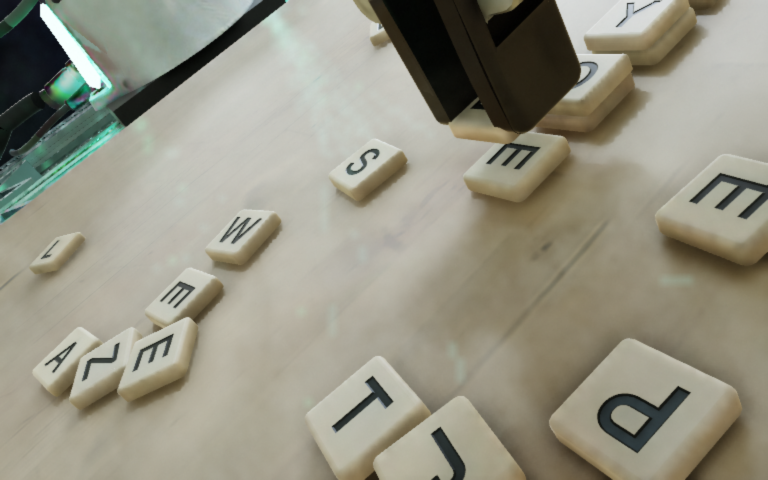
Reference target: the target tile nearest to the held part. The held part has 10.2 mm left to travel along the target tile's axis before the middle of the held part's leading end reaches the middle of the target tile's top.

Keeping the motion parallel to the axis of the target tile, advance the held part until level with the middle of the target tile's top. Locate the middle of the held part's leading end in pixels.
[524, 150]

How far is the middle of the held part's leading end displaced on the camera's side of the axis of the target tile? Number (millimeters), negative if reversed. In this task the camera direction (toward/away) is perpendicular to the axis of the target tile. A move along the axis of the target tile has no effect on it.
0

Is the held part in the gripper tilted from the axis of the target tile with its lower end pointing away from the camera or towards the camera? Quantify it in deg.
Towards, 1°

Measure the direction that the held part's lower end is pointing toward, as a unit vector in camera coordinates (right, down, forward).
[0.48, 0.72, 0.51]

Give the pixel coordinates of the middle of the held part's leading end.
[507, 115]

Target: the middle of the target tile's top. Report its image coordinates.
[511, 156]

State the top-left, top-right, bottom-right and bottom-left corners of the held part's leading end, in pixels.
[452, 138], [504, 88], [565, 90], [510, 145]
